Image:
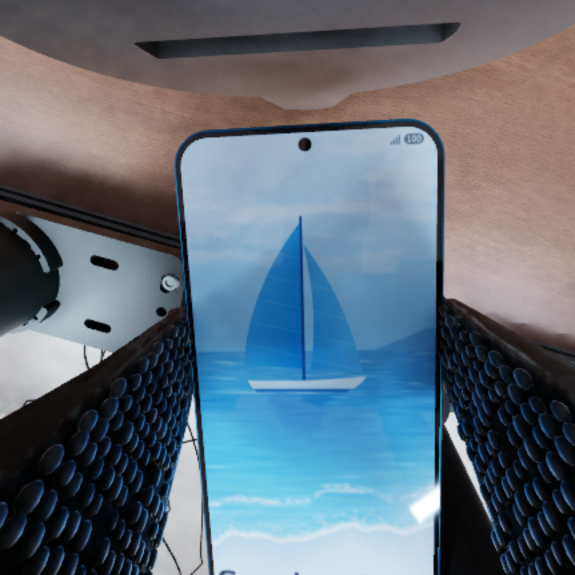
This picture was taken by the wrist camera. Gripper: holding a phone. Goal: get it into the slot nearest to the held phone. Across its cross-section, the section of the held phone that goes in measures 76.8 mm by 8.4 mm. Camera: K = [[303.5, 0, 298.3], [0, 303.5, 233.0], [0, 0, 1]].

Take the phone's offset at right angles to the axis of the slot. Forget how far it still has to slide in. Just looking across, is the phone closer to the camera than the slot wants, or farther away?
farther away
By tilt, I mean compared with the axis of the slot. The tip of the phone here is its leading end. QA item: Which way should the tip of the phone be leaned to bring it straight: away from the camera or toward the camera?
The tip should be leaned 7.0° toward the camera.
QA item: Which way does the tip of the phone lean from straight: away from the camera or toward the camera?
The tip leans 7.0° away from the camera.
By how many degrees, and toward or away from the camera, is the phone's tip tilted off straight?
7.0 degrees, away from the camera.
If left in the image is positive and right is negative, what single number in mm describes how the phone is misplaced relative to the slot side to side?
-3.2 mm
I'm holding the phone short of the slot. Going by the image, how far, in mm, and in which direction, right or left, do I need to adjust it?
3.2 mm, left
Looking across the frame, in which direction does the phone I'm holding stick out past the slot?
To the right.
